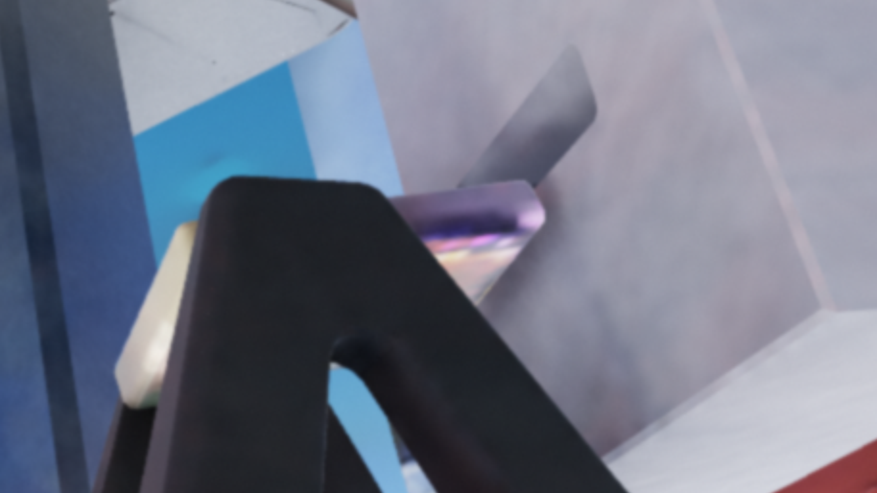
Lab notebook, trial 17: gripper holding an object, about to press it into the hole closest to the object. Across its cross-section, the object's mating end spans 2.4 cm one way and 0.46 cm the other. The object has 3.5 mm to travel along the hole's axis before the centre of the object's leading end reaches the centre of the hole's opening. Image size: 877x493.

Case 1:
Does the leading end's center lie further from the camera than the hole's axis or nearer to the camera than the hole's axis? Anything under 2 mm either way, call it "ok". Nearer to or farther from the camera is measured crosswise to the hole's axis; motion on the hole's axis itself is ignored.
ok

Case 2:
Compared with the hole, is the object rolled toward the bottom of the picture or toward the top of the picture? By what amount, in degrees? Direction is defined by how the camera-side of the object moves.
Up, 6 degrees

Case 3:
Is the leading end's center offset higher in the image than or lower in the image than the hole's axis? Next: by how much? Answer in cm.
Lower, 1.04 cm

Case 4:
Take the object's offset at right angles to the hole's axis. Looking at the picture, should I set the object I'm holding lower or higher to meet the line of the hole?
higher

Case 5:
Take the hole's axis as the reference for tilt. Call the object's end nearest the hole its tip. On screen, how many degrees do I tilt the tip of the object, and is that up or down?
5°, down

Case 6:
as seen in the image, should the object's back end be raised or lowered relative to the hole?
it should be raised.

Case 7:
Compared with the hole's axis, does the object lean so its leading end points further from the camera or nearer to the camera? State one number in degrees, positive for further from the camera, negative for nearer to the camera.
+7

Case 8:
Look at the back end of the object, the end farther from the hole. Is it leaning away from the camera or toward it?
Toward it

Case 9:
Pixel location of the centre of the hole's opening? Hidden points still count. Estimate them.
[519, 156]

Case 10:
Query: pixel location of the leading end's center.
[483, 269]

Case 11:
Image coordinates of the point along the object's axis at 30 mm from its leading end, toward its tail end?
[186, 317]

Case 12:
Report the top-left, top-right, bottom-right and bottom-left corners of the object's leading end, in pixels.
[531, 174], [553, 217], [442, 352], [424, 313]

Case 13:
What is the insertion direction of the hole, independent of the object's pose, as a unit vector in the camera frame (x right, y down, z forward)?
[0.93, -0.04, 0.37]

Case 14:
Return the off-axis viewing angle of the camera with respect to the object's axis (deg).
56 degrees

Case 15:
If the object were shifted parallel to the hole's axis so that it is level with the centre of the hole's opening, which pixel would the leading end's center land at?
[516, 267]

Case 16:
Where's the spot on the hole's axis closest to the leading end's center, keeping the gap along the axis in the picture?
[485, 157]

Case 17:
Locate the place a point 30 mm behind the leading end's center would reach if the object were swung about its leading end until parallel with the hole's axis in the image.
[170, 288]
